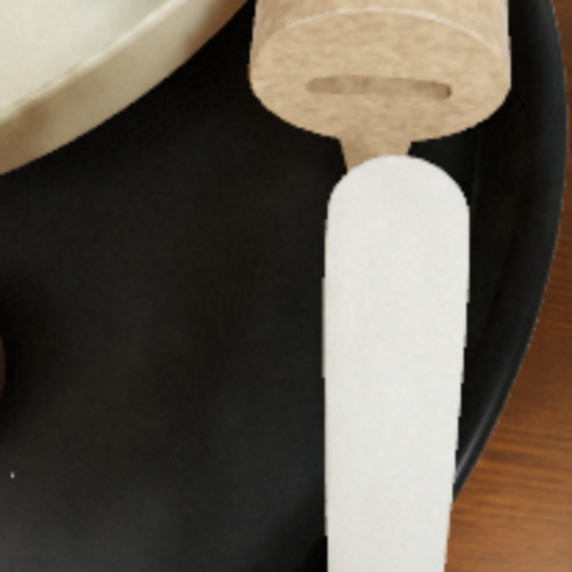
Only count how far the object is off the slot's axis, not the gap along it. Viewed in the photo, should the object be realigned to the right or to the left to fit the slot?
Left
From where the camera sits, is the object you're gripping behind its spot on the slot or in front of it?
Behind
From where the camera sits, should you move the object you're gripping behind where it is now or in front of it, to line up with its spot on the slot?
In front
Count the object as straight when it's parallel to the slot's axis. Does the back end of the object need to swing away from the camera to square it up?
Yes
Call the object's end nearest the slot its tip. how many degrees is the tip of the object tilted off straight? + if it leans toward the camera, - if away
-10°
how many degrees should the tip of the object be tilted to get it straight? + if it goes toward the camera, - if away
+10°
